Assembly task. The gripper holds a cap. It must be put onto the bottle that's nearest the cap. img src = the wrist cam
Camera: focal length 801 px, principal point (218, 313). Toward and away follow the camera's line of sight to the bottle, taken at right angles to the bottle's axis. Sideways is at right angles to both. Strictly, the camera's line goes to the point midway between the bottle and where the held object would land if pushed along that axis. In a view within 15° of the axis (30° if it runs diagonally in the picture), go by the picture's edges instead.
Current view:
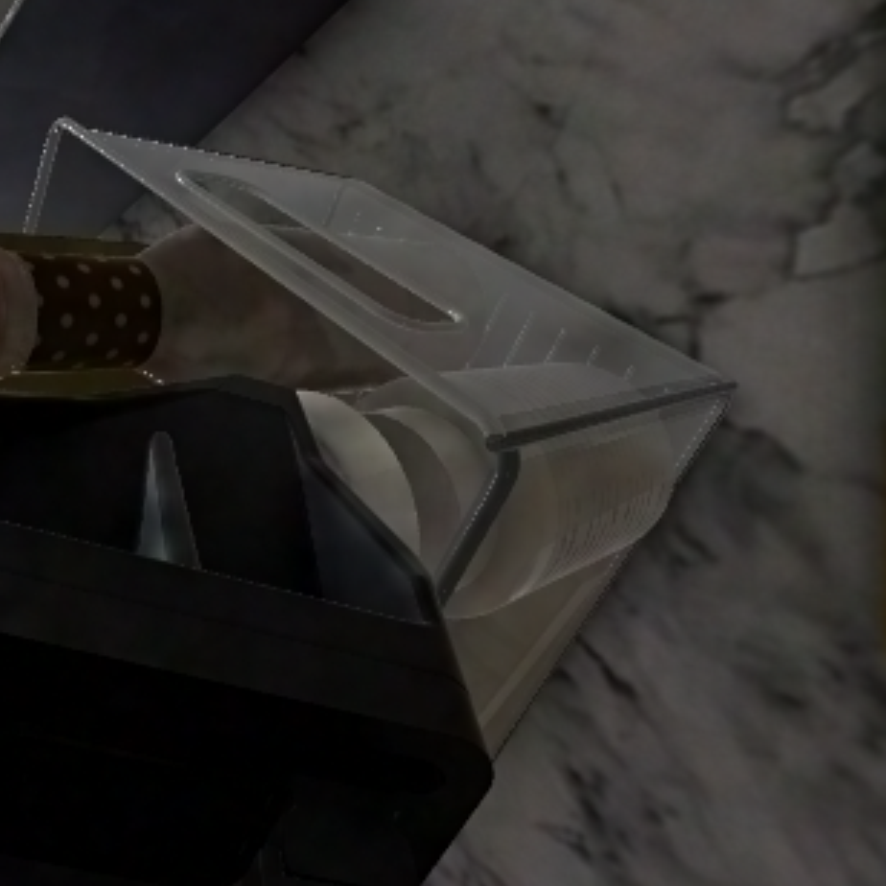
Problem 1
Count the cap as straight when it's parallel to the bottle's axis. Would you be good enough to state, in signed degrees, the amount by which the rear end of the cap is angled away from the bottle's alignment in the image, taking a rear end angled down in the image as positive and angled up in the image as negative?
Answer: +3.6°
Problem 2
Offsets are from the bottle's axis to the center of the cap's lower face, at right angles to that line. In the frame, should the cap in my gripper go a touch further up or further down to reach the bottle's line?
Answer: down
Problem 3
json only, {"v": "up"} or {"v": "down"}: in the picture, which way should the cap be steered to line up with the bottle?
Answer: {"v": "down"}
